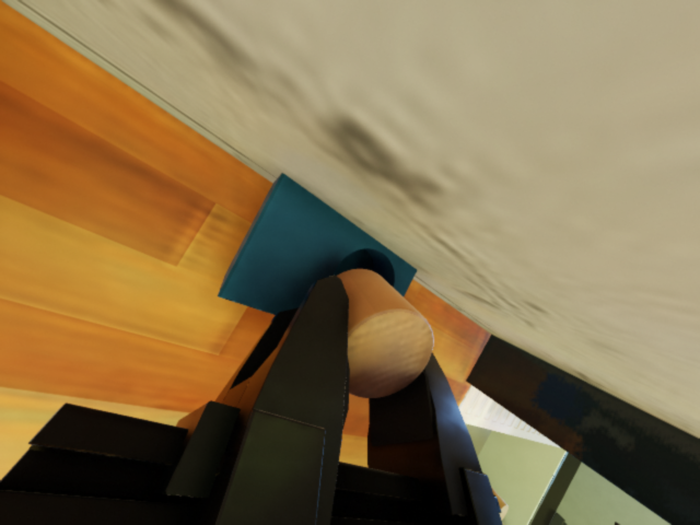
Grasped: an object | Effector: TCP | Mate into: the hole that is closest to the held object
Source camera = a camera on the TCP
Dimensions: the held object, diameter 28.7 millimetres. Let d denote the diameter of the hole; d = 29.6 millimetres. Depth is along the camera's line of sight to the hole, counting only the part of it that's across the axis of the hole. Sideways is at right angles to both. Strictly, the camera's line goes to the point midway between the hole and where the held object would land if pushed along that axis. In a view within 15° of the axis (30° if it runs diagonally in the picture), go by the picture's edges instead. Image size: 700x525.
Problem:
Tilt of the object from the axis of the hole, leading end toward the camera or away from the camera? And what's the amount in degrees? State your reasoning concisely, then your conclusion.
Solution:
Leading end at (355, 303)
20 mm back along its center line: (374, 335)
If it were straight, that would be at (383, 327)
The difference has a component of 2.3 px toward the camera
At about 2.52 px/mm, that's 2.3 / 2.52 = 0.9 mm
Its back end leans asin(0.9 / 20) = 3° that way, so its leading end points away from the camera
Answer: away, 3°

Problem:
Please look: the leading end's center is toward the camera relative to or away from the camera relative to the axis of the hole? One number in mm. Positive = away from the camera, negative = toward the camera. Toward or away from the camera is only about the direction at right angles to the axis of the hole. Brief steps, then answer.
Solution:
Leading end at (355, 303), hole at (364, 284)
Gap along the axis ≈ 5.4 mm
Pushed straight in, it lands at (349, 298)
Its miss has a component of 4.3 px toward the camera
Scale that way ≈ 2.07 px/mm
Offset = 4.3 / 2.07 = 2.1 mm
Answer: -2.1

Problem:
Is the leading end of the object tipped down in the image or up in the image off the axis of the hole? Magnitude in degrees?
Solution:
up, 10°
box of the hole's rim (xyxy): [330, 248, 394, 317]
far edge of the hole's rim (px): (387, 301)
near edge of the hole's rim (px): (338, 264)
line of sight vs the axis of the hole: 34°
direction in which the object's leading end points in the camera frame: [-0.27, -0.32, 0.91]
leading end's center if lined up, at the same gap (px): (371, 288)
